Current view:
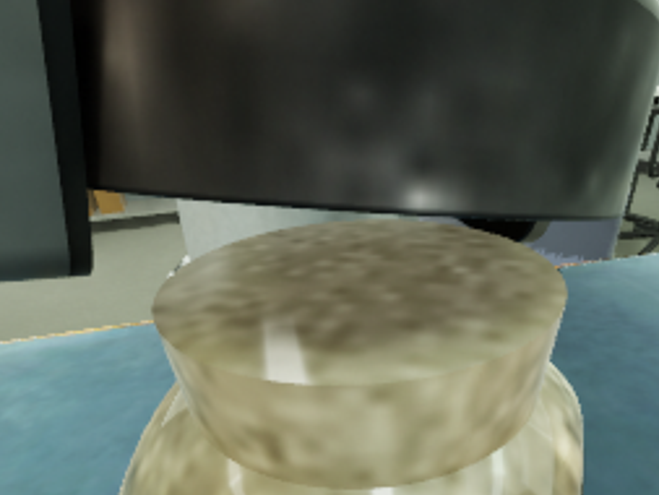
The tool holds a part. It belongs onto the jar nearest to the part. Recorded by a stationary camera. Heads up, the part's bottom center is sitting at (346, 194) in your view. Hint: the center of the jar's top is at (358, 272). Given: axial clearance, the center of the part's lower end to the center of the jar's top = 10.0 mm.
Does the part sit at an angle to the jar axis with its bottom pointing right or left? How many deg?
6.2° left
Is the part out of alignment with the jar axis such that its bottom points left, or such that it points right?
Left
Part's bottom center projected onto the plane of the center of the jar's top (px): (350, 267)
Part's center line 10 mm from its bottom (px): (350, 107)
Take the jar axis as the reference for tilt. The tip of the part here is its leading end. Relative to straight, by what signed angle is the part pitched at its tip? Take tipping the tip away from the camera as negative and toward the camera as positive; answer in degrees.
+10.1°
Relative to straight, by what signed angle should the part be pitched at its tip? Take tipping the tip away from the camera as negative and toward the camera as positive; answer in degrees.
-10.1°
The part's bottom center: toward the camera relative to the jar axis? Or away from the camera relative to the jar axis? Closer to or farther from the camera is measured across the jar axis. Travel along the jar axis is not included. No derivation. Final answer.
Away
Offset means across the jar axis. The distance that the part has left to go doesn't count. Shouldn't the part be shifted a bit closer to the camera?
Yes
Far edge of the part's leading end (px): (344, 188)
